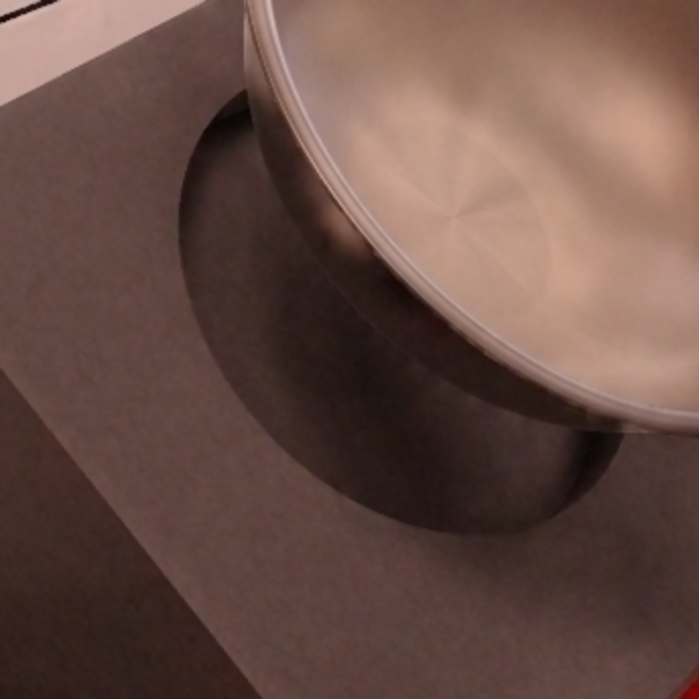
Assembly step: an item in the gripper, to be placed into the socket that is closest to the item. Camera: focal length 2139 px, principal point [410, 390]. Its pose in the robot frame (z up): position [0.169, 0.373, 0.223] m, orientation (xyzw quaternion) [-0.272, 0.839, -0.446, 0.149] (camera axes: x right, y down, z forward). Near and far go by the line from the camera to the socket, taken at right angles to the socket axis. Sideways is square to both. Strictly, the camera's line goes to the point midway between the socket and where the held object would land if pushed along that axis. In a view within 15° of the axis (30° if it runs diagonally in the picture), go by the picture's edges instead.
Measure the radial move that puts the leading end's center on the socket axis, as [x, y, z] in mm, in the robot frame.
[-2.9, -6.2, -2.4]

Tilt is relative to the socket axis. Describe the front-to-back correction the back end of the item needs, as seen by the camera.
Leaning toward the camera

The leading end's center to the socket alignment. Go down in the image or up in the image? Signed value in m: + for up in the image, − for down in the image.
-0.0043

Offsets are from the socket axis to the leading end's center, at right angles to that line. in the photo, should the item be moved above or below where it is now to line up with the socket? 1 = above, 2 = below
2

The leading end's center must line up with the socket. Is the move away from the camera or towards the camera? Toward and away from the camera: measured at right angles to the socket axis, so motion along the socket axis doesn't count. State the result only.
Away

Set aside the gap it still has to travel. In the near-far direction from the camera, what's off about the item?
It's too near the camera.

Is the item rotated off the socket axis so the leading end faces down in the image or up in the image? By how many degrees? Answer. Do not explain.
1° down

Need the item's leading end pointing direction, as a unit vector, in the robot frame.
[0.62, 0.07, -0.78]

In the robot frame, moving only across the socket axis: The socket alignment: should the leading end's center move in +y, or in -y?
-y
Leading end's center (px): [450, 219]
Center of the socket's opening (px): [419, 288]
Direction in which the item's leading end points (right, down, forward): [-0.54, 0.48, 0.69]
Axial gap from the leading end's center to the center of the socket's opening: 0.0200 m
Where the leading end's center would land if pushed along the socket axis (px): [377, 286]
